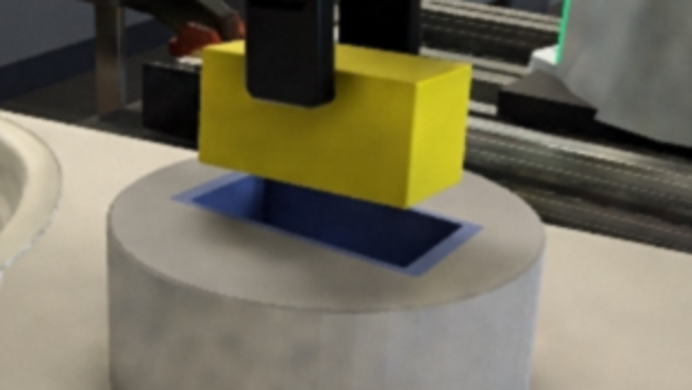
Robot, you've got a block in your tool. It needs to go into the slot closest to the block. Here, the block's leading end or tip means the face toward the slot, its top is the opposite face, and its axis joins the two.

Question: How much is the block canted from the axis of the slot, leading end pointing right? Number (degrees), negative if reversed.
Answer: 0.7

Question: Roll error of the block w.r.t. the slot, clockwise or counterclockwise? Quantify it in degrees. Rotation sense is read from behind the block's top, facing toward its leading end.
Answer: Clockwise, 0.5°

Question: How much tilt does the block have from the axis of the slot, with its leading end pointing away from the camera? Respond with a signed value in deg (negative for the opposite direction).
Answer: -5.1

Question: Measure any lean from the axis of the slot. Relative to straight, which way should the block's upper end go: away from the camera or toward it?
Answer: Its upper end should go toward the camera.

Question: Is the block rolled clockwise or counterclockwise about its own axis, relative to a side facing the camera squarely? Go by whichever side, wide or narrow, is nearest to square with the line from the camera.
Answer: Clockwise

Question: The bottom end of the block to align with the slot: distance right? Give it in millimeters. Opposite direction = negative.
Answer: -0.1
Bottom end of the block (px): (331,173)
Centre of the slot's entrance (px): (328,213)
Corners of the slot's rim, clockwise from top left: (188,199), (266,168), (470,227), (402,268)
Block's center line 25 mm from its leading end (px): (334,71)
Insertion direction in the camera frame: [-0.06, 0.94, 0.34]
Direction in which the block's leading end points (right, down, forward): [-0.05, 0.97, 0.25]
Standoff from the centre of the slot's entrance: 10.4 mm
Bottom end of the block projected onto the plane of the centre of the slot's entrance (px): (329,213)
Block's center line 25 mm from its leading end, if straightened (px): (336,73)
